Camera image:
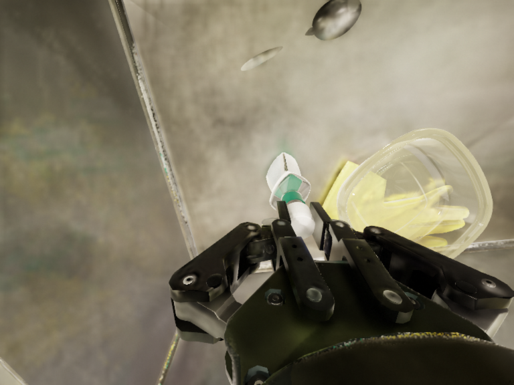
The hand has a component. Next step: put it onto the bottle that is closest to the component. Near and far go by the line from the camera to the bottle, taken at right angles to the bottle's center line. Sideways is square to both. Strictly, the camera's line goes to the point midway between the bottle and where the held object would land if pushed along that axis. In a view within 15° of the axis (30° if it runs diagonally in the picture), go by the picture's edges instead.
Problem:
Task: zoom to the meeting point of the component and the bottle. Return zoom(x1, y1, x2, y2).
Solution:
zoom(230, 170, 330, 270)
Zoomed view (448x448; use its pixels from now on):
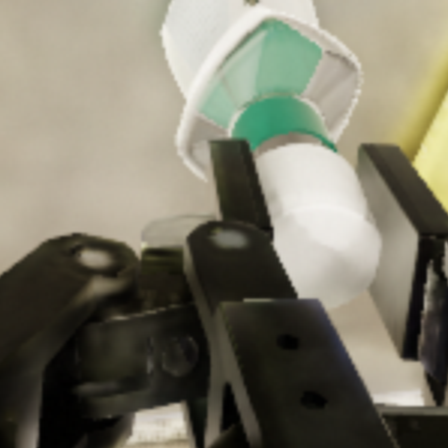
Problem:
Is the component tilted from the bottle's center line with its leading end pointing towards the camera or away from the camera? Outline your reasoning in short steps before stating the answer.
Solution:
Leading end at x=295, y=196
10 mm back along its center line: x=305, y=230
If it were straight, that would be at x=305, y=224
The difference has a component of 5.3 px away from the camera
At about 4.96 px/mm, that's 5.3 / 4.96 = 1.1 mm
Its back end leans asin(1.1 / 10) = 6° that way, so its leading end points towards the camera
So: towards
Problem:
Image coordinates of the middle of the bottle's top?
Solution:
x=290, y=175
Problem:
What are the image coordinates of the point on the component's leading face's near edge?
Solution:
x=277, y=147
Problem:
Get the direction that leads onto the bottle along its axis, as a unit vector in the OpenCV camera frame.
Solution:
[0.00, -0.39, 0.92]
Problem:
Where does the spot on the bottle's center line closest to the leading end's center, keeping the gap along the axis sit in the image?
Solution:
x=302, y=205
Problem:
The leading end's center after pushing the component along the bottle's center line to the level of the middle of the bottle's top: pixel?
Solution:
x=284, y=166
